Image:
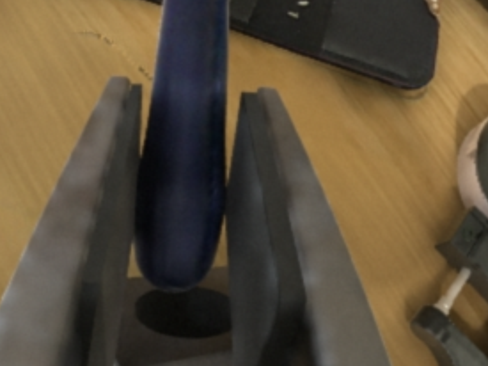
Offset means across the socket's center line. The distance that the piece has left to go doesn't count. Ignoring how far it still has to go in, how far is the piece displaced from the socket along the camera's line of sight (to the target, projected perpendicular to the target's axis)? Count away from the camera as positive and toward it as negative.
+6.5 mm

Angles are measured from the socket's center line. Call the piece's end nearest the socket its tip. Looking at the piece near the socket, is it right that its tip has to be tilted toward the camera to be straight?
Yes

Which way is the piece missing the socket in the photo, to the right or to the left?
It's missing it to the left.

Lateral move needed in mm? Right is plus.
3.7 mm

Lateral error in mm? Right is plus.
-3.7 mm
